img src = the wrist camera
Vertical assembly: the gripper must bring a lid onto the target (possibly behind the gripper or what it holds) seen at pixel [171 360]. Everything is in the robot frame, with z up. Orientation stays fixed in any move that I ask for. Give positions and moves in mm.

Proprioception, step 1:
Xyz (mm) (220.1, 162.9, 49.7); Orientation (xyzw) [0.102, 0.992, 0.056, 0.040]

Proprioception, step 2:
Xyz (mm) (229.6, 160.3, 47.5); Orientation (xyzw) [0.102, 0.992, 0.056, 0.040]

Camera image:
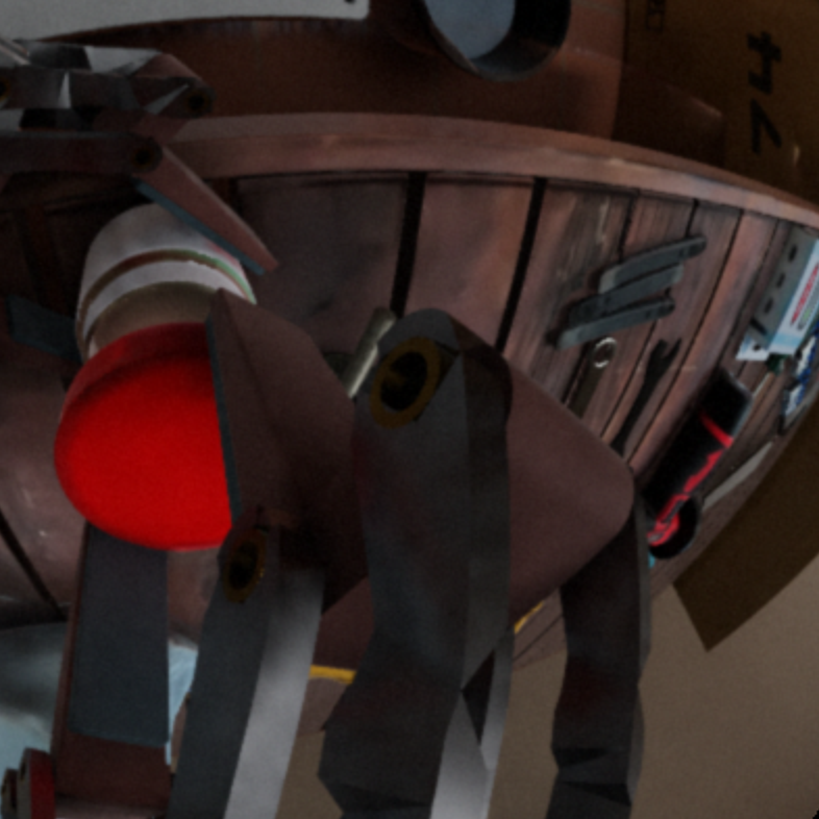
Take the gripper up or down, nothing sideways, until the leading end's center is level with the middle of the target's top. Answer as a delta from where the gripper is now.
(0.0, 0.0, -34.2)

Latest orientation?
[0.102, 0.992, 0.056, 0.040]

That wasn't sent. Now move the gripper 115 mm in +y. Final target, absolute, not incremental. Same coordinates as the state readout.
(229.6, 275.3, 47.5)
